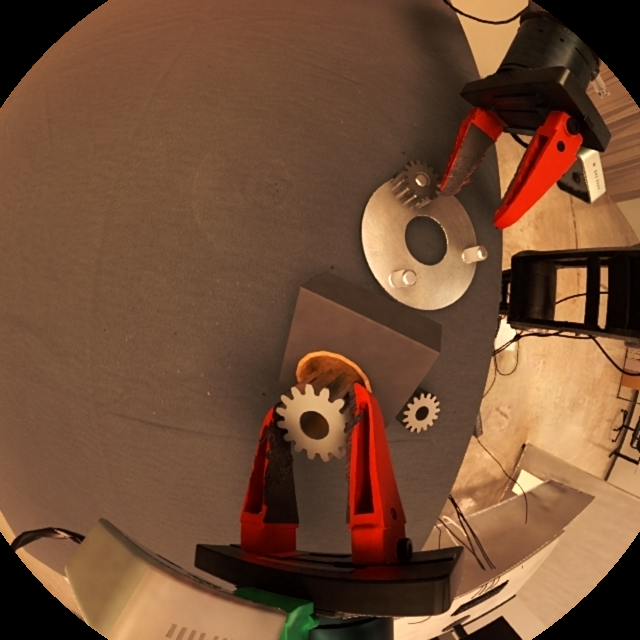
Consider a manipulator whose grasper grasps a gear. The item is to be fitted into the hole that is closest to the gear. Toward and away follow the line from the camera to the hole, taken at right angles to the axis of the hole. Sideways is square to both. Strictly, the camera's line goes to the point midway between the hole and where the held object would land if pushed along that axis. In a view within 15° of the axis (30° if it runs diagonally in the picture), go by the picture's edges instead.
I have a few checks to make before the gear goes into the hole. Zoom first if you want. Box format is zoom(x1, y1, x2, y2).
zoom(290, 340, 440, 490)
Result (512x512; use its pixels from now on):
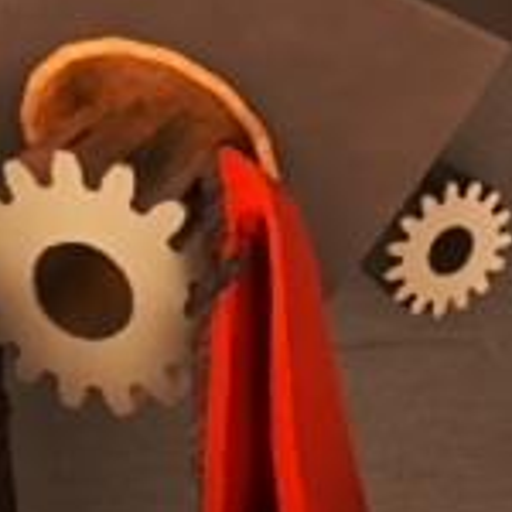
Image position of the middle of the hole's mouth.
(143, 157)
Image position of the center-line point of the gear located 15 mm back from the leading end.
(111, 260)
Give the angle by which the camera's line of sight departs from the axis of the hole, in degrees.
46 degrees
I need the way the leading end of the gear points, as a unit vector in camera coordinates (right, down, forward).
[0.40, -0.10, 0.91]
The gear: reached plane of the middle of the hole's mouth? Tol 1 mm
No
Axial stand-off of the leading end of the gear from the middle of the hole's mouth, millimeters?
16 mm
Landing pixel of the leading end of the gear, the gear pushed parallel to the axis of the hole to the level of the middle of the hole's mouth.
(182, 162)
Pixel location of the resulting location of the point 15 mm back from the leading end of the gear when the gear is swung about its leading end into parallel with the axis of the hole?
(109, 285)
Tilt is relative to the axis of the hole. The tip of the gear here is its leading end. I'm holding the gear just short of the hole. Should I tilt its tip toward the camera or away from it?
Toward the camera.
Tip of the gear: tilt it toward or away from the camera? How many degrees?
Toward, 18°
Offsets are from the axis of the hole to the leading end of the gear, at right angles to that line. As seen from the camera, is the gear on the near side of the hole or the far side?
near
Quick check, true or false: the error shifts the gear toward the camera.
True
